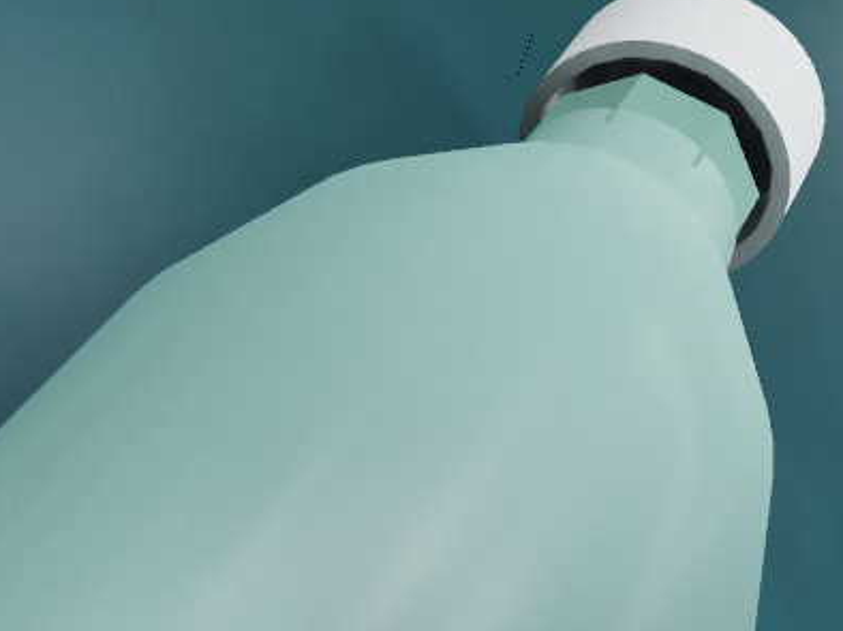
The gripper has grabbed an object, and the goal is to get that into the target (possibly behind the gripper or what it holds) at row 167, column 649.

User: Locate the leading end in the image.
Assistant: (641, 179)
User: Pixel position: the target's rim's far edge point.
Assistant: (596, 249)
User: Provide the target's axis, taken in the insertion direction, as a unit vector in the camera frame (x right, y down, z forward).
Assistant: [0.50, -0.59, 0.64]
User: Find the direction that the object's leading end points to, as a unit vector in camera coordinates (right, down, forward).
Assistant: [0.51, -0.57, 0.65]
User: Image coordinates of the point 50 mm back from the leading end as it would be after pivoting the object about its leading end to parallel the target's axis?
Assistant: (459, 459)
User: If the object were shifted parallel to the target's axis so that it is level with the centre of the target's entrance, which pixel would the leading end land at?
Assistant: (651, 164)
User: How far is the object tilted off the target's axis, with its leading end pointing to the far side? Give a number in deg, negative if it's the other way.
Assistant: 1
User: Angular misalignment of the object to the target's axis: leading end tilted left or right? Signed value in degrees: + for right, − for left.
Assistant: 1
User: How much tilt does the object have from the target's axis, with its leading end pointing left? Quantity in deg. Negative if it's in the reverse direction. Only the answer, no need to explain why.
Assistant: -1
